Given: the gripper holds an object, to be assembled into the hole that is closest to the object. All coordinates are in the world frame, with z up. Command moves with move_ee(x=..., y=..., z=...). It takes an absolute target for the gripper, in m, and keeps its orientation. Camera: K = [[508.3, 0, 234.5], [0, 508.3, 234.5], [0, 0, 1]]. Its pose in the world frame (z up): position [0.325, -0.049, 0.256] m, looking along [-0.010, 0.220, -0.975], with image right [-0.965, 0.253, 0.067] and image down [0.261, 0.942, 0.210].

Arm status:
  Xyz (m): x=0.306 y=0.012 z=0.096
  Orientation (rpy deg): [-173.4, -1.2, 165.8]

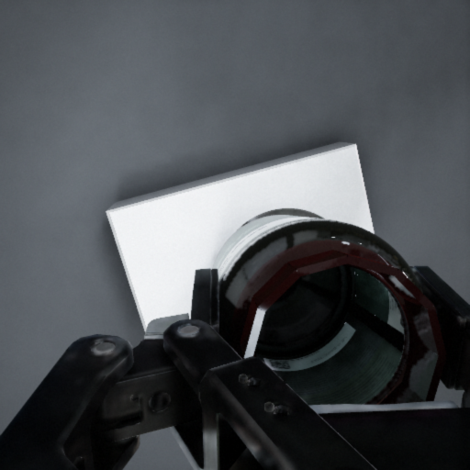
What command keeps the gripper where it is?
move_ee(x=0.306, y=0.012, z=0.096)
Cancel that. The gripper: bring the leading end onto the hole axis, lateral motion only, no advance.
move_ee(x=0.301, y=0.011, z=0.096)
